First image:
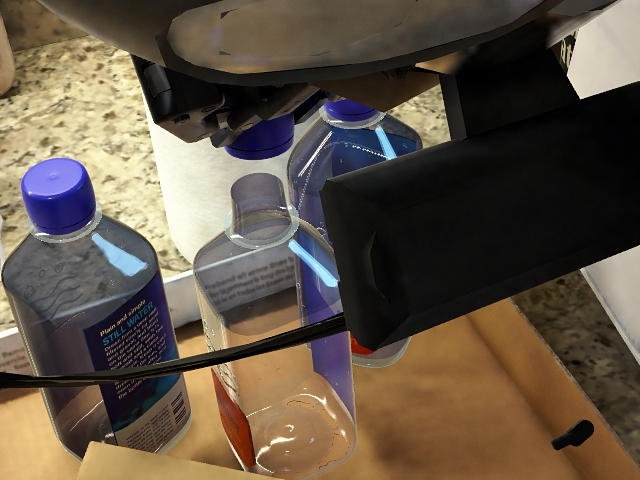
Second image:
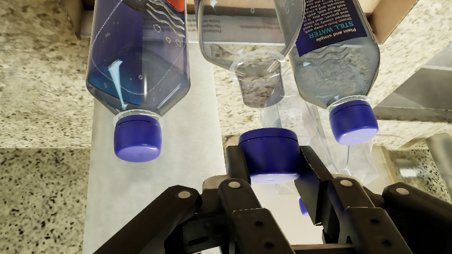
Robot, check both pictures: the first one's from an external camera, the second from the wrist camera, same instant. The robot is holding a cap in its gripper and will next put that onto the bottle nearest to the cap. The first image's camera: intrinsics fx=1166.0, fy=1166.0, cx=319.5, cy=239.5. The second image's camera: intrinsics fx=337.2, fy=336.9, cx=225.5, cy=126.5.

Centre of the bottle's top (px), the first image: [257, 189]
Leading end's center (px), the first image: [259, 144]
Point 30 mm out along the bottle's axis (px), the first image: [249, 134]
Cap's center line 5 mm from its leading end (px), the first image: [257, 133]
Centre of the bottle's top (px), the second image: [263, 97]
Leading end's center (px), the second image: [267, 136]
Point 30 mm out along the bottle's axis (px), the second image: [274, 147]
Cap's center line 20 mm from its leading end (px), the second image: [269, 175]
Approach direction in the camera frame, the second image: [-0.12, -0.87, 0.47]
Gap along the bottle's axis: 24.7 mm
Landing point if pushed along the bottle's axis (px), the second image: [259, 95]
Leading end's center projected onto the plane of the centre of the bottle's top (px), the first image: [264, 189]
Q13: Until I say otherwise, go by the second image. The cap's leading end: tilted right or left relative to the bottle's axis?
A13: Right
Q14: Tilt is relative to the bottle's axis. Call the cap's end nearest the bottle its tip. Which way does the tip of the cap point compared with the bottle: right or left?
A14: Right
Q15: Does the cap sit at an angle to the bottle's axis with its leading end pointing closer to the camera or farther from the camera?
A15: Closer
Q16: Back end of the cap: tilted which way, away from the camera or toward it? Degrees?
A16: Away from the camera, 8°
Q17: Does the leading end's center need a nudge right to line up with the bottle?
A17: Yes
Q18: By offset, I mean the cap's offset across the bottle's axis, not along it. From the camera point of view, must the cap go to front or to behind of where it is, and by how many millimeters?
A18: To behind, 2.5 mm
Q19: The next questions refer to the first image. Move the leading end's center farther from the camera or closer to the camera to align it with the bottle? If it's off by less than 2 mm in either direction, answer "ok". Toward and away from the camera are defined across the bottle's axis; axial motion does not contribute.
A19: ok
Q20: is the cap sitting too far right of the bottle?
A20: yes
